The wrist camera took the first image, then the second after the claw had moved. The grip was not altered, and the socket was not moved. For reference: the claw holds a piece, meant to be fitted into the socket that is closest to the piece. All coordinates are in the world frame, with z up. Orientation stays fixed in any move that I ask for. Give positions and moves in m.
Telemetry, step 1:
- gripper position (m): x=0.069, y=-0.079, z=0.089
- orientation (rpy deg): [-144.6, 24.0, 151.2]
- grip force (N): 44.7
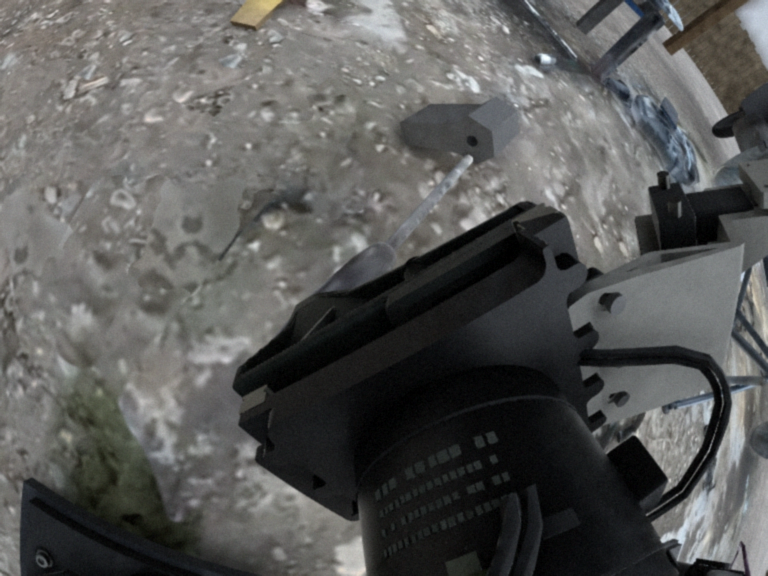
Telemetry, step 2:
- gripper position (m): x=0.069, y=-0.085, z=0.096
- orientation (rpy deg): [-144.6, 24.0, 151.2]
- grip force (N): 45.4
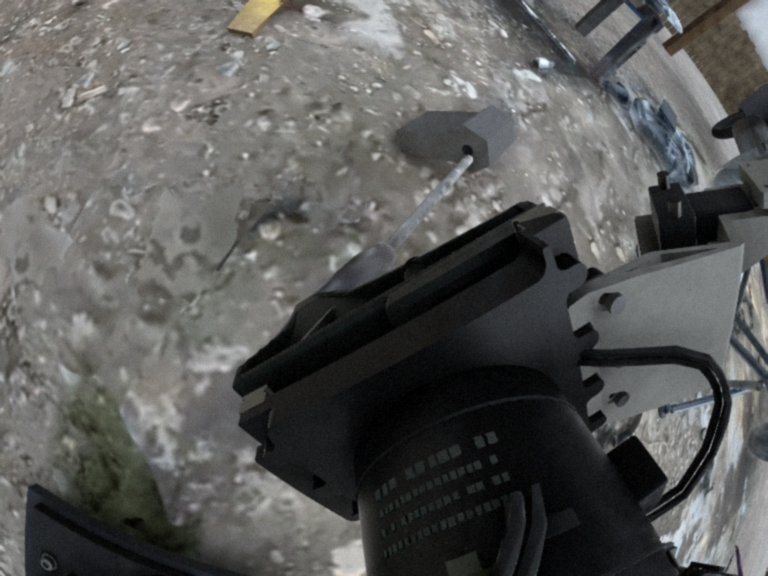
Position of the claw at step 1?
x=0.069, y=-0.079, z=0.089
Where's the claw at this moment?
x=0.069, y=-0.085, z=0.096
